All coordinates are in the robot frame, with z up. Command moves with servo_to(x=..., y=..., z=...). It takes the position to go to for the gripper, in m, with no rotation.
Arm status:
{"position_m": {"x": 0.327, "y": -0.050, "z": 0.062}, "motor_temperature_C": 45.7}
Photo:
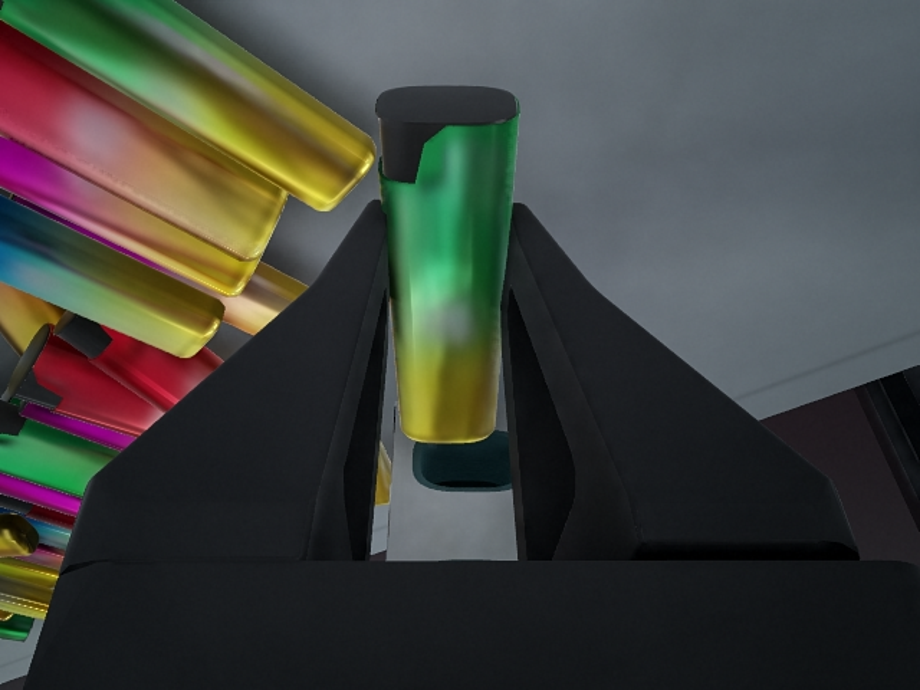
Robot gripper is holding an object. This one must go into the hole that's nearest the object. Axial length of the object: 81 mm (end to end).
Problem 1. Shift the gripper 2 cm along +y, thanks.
servo_to(x=0.327, y=-0.030, z=0.062)
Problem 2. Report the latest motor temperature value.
45.7 C
